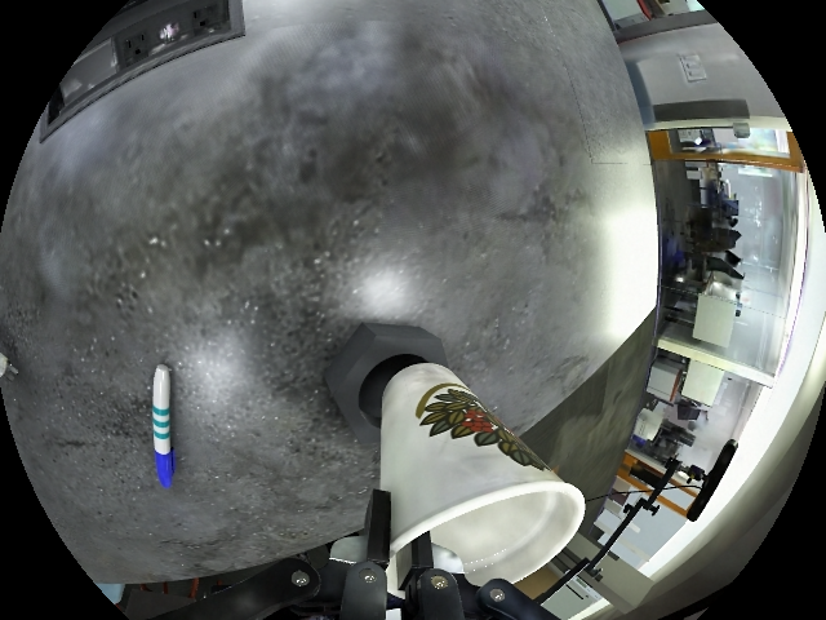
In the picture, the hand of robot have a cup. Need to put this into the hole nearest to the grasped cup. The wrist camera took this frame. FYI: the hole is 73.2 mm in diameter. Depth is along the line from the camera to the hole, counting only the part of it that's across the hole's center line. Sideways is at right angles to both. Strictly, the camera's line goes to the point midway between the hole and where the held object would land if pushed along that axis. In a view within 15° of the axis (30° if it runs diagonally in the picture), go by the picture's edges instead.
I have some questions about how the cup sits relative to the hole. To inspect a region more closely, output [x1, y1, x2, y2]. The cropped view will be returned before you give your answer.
[210, 210, 620, 620]
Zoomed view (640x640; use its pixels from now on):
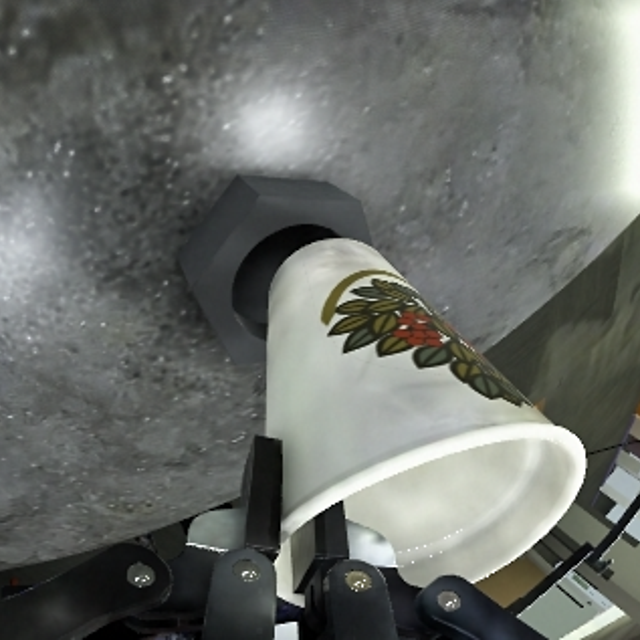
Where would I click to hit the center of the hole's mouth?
(296, 286)
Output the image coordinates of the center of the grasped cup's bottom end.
(332, 294)
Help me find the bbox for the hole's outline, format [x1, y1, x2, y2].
[231, 224, 355, 342]
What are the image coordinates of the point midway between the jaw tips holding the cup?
(286, 465)
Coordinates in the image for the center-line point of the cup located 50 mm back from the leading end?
(354, 350)
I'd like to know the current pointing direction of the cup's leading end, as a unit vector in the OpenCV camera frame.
[-0.16, -0.20, 0.97]
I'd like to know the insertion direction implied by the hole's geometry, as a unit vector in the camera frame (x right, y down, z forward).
[-0.44, -0.22, 0.87]
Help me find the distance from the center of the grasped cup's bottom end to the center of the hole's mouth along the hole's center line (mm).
19.1 mm
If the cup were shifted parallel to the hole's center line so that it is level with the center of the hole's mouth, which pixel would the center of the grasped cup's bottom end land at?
(315, 278)
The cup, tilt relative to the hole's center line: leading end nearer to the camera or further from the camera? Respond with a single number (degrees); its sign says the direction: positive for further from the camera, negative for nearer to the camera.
+12
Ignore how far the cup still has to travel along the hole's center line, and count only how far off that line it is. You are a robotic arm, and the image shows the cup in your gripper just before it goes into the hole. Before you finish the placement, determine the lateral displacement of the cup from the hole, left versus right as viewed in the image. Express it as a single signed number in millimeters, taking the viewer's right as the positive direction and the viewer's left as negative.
+10.7 mm
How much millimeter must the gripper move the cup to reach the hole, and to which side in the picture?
10.7 mm to the left
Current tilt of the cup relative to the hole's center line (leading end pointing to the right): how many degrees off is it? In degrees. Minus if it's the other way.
+12
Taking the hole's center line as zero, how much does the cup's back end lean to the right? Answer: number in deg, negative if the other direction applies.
-12
